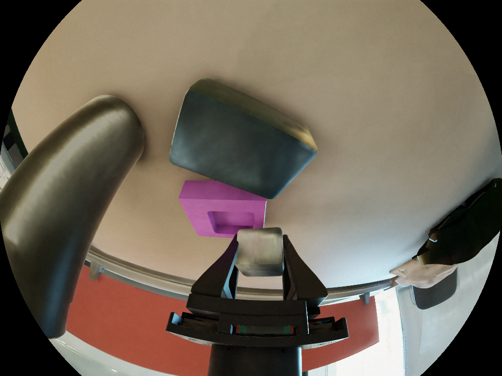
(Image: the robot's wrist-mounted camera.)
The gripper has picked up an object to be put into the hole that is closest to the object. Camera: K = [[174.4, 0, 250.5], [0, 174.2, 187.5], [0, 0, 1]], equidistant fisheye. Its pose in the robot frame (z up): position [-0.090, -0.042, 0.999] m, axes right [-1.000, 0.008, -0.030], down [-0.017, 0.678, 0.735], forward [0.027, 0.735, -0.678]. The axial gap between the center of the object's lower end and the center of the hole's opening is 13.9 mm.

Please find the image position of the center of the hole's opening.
(232, 224)
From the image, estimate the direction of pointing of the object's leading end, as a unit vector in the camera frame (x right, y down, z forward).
[0.06, -0.72, 0.69]
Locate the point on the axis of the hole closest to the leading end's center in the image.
(231, 236)
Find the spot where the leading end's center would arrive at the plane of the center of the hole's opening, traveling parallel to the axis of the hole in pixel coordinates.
(262, 224)
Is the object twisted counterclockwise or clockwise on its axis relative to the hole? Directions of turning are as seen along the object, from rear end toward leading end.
Counterclockwise
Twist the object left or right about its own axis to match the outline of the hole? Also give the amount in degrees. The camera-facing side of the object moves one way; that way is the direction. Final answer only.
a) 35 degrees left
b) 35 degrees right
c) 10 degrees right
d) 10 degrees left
c
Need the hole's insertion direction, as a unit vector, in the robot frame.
[0.00, 0.00, -1.00]
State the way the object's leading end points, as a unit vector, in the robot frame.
[-0.03, 0.01, -1.00]
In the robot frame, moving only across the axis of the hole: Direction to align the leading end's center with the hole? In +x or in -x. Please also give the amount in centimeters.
+x, 3.00 cm
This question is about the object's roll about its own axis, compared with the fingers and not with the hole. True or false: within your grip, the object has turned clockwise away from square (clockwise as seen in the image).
False
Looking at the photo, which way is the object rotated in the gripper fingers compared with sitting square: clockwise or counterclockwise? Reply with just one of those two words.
counterclockwise
